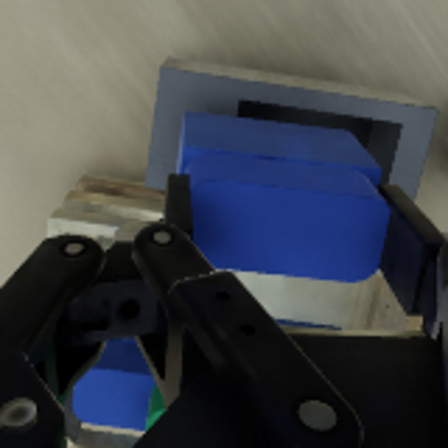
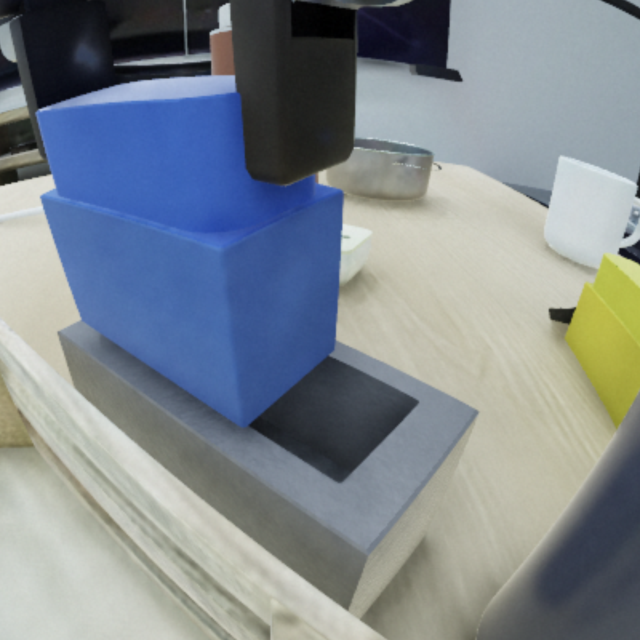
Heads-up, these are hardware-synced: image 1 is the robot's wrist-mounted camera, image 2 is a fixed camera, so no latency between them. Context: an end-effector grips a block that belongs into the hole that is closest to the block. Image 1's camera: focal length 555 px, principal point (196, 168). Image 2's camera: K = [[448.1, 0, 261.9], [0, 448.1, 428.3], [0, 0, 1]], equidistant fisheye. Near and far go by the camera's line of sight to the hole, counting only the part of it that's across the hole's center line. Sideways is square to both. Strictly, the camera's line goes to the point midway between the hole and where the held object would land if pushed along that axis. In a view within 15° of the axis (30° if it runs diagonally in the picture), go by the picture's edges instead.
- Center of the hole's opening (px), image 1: (313, 151)
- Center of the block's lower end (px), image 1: (260, 159)
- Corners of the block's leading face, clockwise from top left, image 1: (184, 110), (350, 130), (332, 204), (174, 186)
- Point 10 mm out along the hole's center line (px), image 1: (318, 157)
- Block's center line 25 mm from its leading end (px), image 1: (269, 186)
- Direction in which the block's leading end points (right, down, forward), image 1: [-0.01, -0.38, 0.93]
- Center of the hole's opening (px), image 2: (269, 374)
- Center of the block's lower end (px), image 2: (194, 330)
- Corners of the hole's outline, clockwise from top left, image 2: (136, 353), (225, 307), (420, 401), (340, 484)
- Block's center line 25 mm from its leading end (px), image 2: (177, 239)
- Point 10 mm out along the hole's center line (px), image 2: (269, 337)
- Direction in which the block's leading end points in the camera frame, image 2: [0.05, 0.64, 0.76]
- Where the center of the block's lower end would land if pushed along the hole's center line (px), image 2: (196, 350)
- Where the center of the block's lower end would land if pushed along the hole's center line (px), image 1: (259, 155)

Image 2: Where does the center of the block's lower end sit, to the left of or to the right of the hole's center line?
Left

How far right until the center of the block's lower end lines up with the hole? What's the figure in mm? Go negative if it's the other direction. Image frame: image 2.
17

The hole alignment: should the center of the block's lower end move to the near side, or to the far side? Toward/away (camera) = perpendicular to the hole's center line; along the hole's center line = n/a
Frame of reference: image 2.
Near side

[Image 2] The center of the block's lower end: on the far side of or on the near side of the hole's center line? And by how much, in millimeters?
12 mm to the far side

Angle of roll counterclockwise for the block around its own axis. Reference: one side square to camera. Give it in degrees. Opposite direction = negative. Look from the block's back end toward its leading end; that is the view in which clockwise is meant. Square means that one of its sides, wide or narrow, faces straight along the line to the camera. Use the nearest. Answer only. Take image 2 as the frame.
35

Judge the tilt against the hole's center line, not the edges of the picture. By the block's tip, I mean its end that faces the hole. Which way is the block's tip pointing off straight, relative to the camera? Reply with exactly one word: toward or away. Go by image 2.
away

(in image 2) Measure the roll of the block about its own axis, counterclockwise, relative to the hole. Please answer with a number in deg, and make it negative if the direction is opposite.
1

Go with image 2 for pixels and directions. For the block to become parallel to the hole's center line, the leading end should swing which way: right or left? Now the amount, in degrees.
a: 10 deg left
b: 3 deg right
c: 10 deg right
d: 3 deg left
d

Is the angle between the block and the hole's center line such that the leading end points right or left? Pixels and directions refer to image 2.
Right
